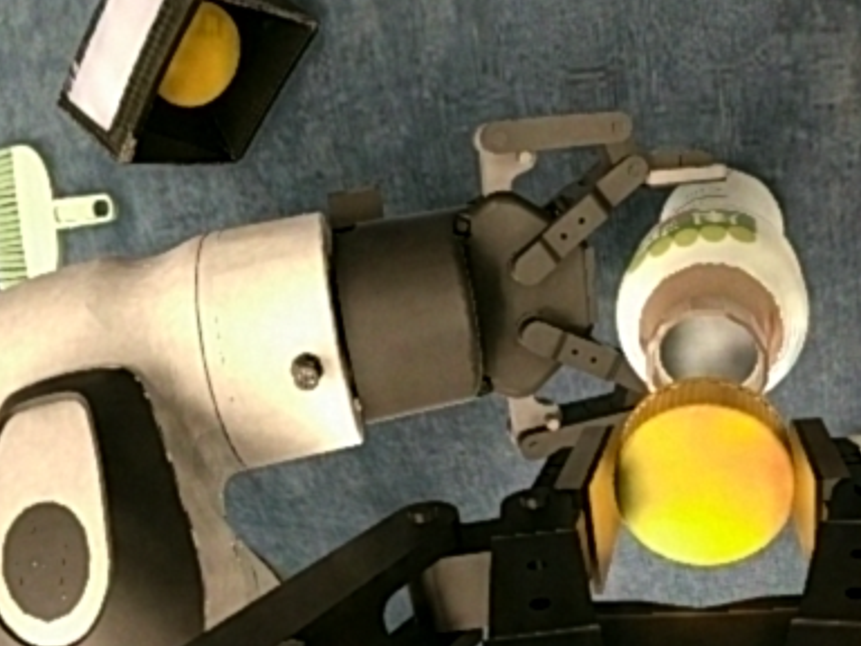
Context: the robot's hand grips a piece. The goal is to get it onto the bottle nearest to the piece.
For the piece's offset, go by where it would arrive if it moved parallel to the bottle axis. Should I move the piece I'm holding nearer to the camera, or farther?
I should move it nearer.
